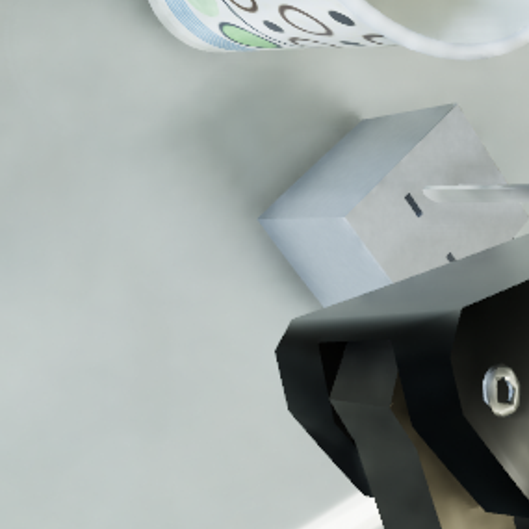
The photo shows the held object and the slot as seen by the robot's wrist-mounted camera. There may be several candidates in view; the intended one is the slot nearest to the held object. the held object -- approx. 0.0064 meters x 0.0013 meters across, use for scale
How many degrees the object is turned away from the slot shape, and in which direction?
16° counterclockwise

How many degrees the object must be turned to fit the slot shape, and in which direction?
16° clockwise

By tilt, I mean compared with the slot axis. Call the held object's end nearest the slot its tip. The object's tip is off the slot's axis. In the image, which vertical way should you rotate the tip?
Down

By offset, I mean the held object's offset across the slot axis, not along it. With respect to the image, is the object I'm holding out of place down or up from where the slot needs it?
up

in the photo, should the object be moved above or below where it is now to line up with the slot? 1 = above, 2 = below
2
